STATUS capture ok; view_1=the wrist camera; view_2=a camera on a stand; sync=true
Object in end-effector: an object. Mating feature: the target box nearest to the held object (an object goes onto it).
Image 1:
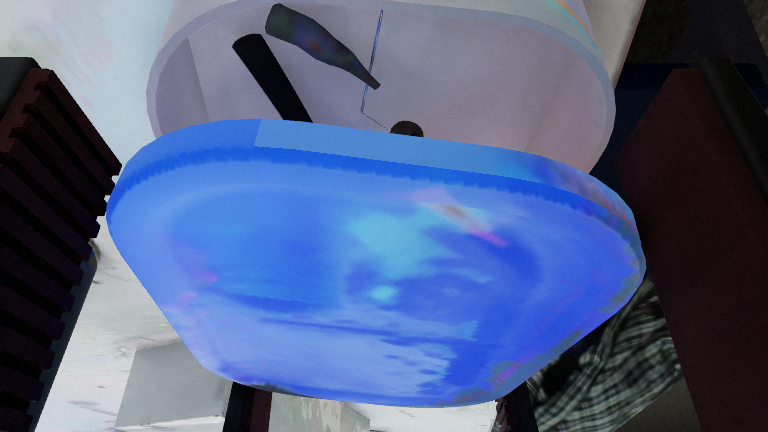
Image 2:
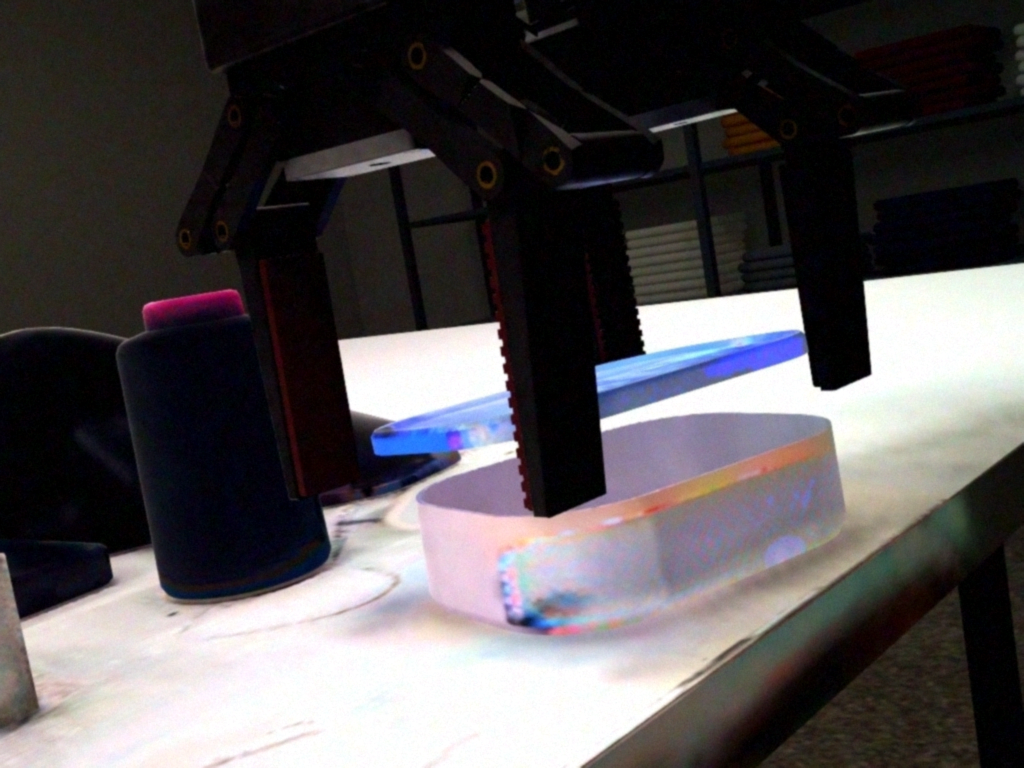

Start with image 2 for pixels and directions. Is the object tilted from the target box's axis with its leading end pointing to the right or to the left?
Right
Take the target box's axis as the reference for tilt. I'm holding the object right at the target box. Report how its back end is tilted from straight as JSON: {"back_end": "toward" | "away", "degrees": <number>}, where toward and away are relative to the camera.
{"back_end": "away", "degrees": 3}
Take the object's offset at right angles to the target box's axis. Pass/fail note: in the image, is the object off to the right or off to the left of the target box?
Off to the left
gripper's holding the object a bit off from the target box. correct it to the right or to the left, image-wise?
to the right
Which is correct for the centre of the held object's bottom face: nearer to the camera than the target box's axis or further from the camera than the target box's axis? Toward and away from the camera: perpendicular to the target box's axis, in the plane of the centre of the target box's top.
Nearer
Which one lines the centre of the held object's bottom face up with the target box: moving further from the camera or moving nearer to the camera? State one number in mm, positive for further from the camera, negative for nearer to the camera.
5.0
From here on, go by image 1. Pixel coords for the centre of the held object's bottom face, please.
(365, 316)
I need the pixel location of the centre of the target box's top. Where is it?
(370, 230)
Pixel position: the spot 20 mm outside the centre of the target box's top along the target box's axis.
(369, 301)
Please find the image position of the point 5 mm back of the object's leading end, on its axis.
(363, 335)
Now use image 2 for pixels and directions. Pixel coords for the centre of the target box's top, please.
(625, 456)
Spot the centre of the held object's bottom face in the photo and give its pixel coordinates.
(594, 399)
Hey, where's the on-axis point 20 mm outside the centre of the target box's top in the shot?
(615, 395)
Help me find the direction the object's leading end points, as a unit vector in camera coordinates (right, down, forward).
[0.22, 0.97, 0.06]
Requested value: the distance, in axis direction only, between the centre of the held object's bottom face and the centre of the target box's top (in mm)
20.4 mm
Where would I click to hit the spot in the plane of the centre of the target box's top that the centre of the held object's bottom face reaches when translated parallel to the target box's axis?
(604, 463)
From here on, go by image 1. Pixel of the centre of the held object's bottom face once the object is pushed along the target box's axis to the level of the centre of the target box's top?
(366, 246)
